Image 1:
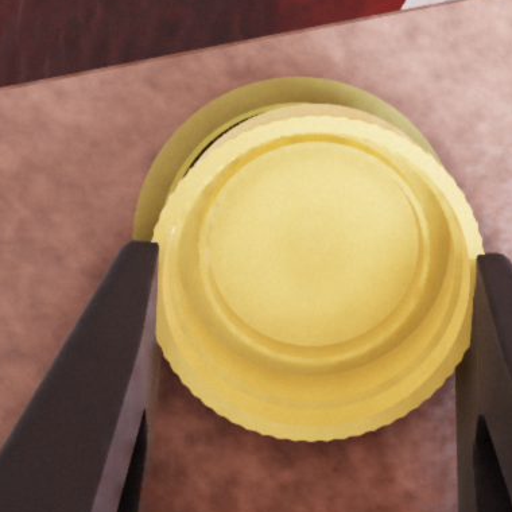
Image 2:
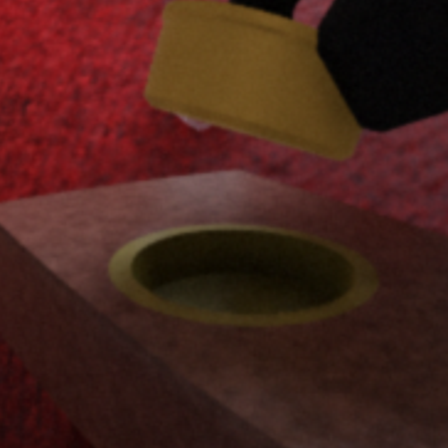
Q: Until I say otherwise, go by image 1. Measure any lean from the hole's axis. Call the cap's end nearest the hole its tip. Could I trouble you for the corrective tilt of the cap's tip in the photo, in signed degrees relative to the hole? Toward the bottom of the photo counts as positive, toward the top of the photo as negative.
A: +14°
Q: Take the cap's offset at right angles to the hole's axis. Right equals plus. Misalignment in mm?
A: 2 mm
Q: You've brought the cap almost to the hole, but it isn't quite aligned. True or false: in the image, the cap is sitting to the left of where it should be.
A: False
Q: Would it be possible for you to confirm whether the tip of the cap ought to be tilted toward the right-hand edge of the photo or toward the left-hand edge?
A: It ought to be tilted toward the right-hand edge.
